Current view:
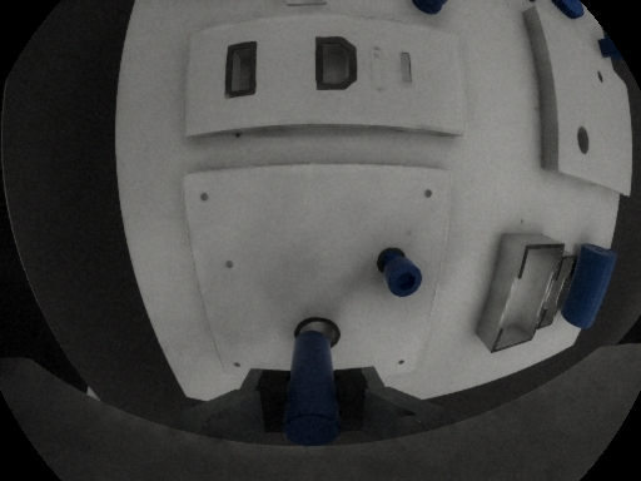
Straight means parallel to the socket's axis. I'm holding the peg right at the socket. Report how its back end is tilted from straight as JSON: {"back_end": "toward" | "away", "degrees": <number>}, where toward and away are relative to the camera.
{"back_end": "toward", "degrees": 11}

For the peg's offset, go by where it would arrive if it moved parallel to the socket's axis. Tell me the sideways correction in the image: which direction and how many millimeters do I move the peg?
Right, 3 mm

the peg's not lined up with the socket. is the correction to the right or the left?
to the right
